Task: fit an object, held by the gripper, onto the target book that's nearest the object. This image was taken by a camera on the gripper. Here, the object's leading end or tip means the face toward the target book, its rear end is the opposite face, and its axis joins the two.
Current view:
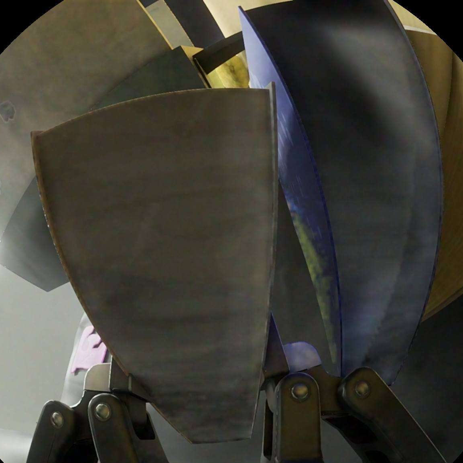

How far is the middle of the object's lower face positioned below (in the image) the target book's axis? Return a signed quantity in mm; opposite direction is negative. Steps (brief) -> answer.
Leading end at [224, 241], target book at [291, 200]
Gap along the axis ≈ 62.7 mm
Pushed straight on, it lands at [296, 218]
Its miss has a component of 19.2 px down in the image
Scale that way ≈ 1.27 px/mm
Offset = 19.2 / 1.27 = 15.1 mm
Answer: +15.1

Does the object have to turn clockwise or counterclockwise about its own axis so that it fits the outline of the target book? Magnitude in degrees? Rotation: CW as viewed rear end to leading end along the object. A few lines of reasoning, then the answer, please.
Across its leading end, its midline runs from [218, 137] to [229, 314]
Matched to the target book, that would run from [218, 137] to [229, 313]
So it's rolled about 1° counterclockwise
Answer: clockwise, 1°

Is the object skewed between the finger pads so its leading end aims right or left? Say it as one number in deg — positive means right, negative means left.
+87

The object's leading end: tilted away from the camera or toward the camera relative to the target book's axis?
away

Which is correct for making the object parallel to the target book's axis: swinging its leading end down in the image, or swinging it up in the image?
up

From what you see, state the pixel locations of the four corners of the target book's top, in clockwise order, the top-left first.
[236, 4], [294, 228], [339, 402], [254, 117]

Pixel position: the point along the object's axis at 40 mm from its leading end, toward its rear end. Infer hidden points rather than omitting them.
[177, 246]

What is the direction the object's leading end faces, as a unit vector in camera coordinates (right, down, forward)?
[0.99, -0.10, 0.07]

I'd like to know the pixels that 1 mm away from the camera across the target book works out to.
0.1

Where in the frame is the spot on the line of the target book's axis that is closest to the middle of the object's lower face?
[219, 224]
